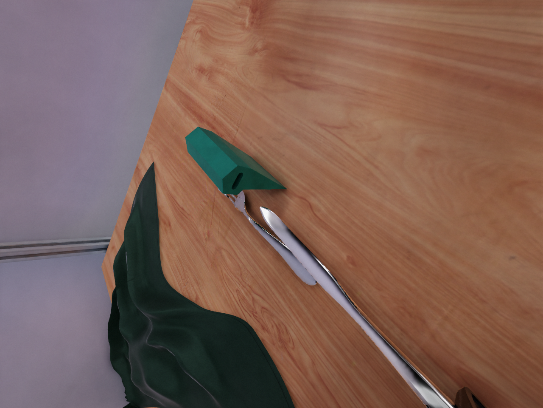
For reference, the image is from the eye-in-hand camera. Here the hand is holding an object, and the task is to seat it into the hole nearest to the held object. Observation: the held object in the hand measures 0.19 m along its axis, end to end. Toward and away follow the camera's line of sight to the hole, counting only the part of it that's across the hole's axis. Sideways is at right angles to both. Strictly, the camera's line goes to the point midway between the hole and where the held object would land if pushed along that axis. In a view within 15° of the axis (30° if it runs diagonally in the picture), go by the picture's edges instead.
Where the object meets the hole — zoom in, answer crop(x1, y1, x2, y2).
crop(200, 140, 310, 250)
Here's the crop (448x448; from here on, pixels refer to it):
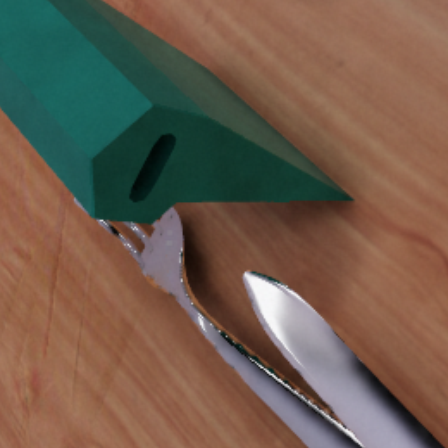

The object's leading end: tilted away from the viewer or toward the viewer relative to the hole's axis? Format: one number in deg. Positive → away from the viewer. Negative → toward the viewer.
0

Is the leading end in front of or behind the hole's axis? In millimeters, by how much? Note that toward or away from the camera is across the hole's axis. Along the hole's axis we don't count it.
behind, 24.6 mm
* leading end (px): [245, 274]
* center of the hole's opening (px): [152, 168]
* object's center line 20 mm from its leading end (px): [307, 343]
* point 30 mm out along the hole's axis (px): [249, 271]
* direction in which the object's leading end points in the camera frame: [-0.59, -0.62, 0.51]
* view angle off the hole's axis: 49 deg
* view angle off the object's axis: 58 deg

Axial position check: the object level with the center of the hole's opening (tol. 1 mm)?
no
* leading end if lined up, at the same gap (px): [196, 215]
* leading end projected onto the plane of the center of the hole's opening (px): [205, 230]
